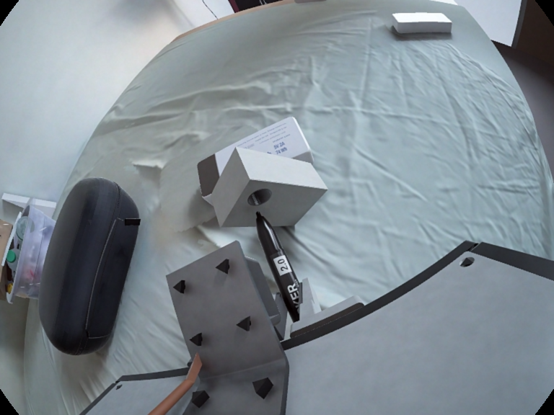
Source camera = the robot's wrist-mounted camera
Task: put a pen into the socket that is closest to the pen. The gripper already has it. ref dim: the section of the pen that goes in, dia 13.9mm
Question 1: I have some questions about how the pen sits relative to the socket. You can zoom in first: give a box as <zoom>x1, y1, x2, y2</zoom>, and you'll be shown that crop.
<zoom>200, 170, 320, 290</zoom>
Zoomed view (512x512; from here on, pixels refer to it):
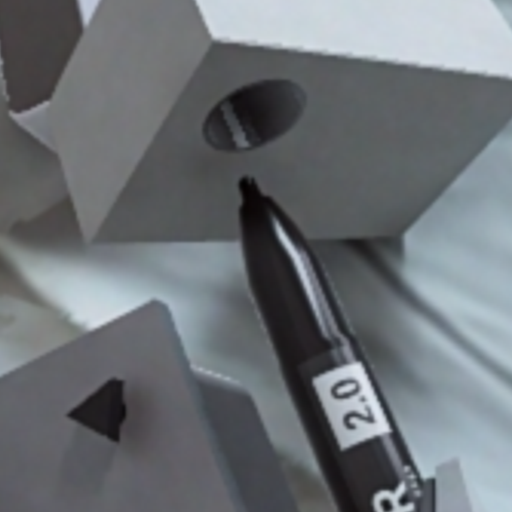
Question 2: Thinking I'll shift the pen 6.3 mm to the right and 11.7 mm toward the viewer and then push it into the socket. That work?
No. Swing the pen's tail end 3° toward the viewer, pivoting on its leading end. Then make that move, and guide it straight in.
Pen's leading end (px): (243, 175)
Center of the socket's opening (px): (255, 116)
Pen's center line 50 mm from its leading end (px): (347, 420)
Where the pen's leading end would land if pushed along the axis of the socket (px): (237, 162)
